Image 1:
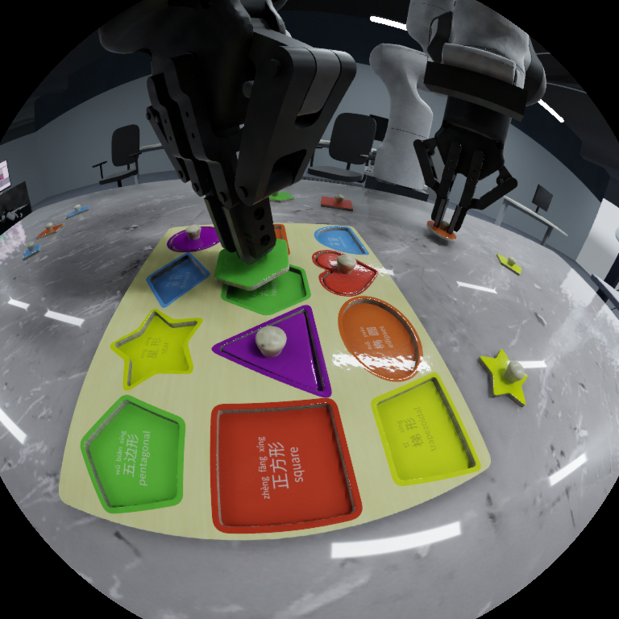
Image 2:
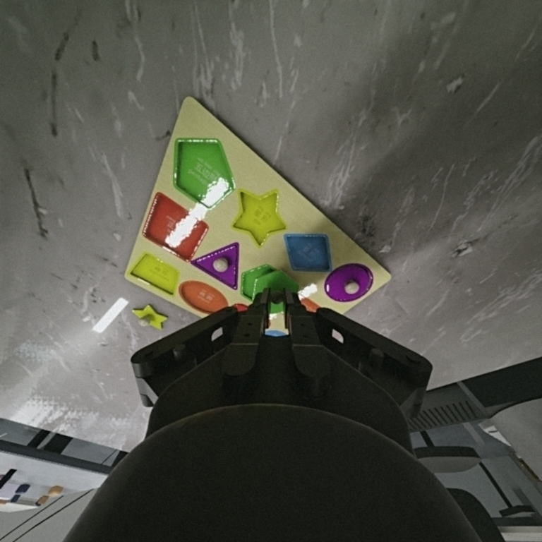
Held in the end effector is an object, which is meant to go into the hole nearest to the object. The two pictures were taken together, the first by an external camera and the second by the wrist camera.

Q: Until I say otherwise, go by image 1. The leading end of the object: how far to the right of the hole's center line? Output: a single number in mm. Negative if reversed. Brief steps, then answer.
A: Leading end at (252, 261), hole at (265, 282)
Gap along the axis ≈ 8.8 mm
Pushed straight in, it lands at (253, 273)
Its miss has a component of 12.2 px left
Scale that way ≈ 1.61 px/mm
Offset = 12.2 / 1.61 = 7.6 mm
=> -7.6
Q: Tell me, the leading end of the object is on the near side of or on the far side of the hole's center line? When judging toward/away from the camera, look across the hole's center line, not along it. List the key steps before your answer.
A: Image 1: leading end at (252, 261), hole at (265, 282)
Image 2: leading end at (275, 292), hole at (264, 287)
Let g be the gap along the axis, d the offset away from image 1's camera, and s the offset to the right in image 1
s ≈ -7.6 mm
In image 1 it looks 12.7 mm out along the axis: 0.81 g + 0.59 d + 0.02 s = 12.7
In image 2 it looks 12.2 mm across the axis (right is positive): 0.87 d - 0.49 s = 12.2
Solving: g = 8.8 mm, d = 9.7 mm
=> far side
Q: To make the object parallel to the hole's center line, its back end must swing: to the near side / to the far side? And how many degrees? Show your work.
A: Leading end at (252, 261)
10 mm back along its center line: (249, 248)
If it were straight, that would be at (252, 247)
The difference has a component of 1.1 px to the near side
At about 0.79 px/mm, that's 1.1 / 0.79 = 1.4 mm
Its back end leans asin(1.4 / 10) = 8° that way, so its leading end points to the far side
=> far side, 8 degrees
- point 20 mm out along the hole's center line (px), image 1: (265, 253)
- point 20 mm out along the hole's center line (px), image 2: (262, 299)
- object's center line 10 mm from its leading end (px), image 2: (275, 296)
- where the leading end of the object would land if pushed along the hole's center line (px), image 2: (275, 287)
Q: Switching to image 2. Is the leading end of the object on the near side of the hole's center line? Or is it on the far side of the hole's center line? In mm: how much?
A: near side, 1.1 mm
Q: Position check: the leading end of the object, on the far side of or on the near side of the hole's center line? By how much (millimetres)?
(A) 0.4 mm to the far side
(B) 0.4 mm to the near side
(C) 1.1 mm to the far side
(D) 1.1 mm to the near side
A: D
